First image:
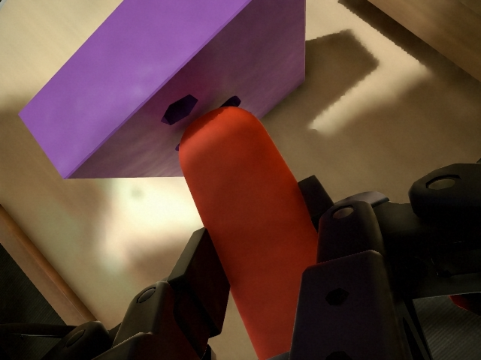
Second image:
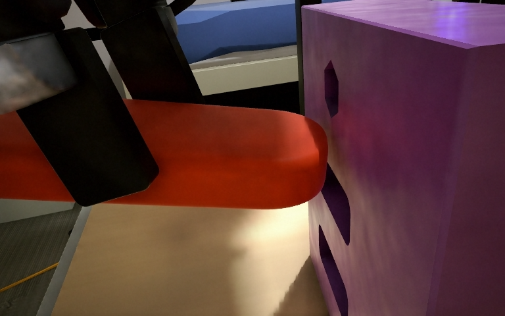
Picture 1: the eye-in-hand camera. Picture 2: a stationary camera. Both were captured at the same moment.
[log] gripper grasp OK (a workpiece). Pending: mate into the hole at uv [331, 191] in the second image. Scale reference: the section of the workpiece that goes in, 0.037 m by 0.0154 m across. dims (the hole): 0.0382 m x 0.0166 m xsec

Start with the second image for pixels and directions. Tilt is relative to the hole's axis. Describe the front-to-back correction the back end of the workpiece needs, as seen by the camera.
Leaning toward the camera
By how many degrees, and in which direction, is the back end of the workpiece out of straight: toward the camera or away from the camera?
6°, away from the camera
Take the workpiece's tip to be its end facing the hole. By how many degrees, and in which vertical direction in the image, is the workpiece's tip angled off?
10° down
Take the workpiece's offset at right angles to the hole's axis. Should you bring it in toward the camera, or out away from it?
Out away from it
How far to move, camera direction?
10.1 mm away from the camera.
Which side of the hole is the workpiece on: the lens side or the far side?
the lens side
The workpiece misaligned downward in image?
No
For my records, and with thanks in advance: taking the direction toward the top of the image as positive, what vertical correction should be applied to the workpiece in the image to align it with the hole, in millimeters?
-10.2 mm
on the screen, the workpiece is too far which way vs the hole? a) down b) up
b
